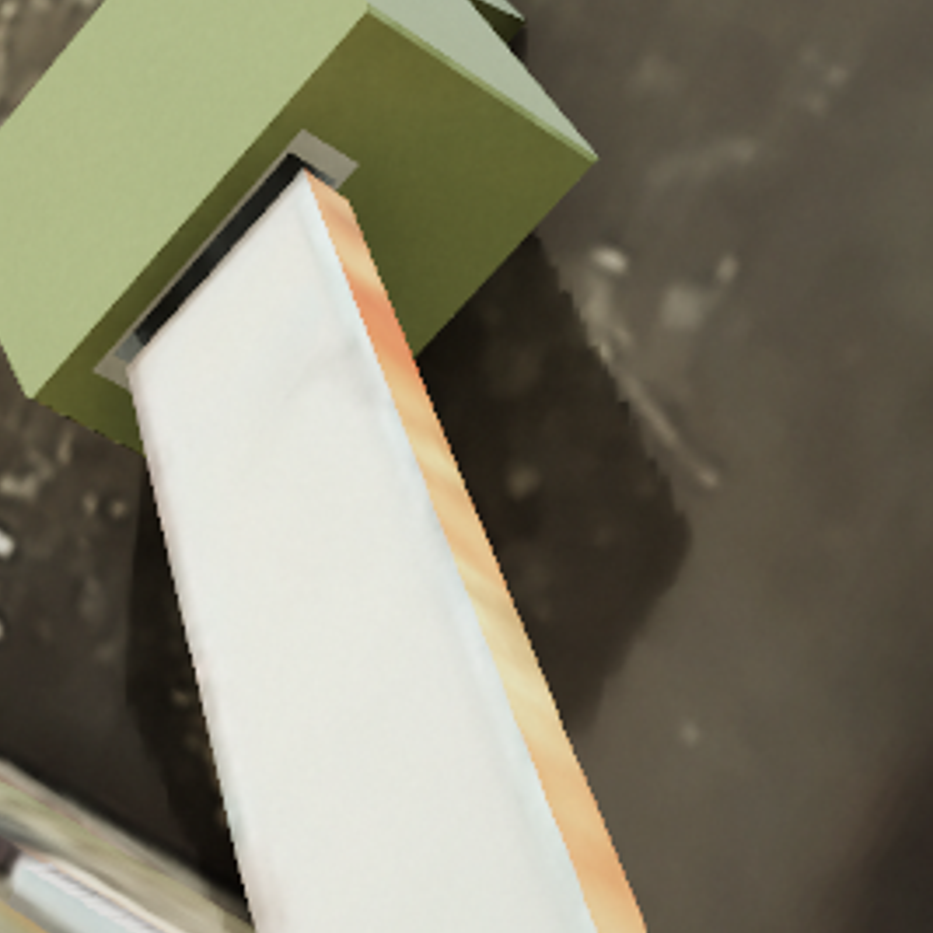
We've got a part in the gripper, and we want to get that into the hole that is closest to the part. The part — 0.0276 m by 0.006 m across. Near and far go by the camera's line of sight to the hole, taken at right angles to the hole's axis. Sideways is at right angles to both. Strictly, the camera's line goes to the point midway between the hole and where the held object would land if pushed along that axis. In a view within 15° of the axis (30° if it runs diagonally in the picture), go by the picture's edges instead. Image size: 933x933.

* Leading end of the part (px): (235, 285)
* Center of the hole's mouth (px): (223, 268)
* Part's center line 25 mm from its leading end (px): (273, 405)
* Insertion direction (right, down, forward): [-0.26, -0.59, 0.76]
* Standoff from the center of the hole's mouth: 9.9 mm
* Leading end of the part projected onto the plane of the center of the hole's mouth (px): (203, 231)
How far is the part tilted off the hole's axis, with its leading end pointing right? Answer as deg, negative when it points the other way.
6
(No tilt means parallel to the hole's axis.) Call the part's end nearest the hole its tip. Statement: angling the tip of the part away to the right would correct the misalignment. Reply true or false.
false
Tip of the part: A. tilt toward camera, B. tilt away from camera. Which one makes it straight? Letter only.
A
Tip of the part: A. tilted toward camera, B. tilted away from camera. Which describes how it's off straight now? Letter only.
B
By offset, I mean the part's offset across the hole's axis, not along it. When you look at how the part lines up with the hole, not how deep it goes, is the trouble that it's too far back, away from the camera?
No
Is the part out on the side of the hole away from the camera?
No
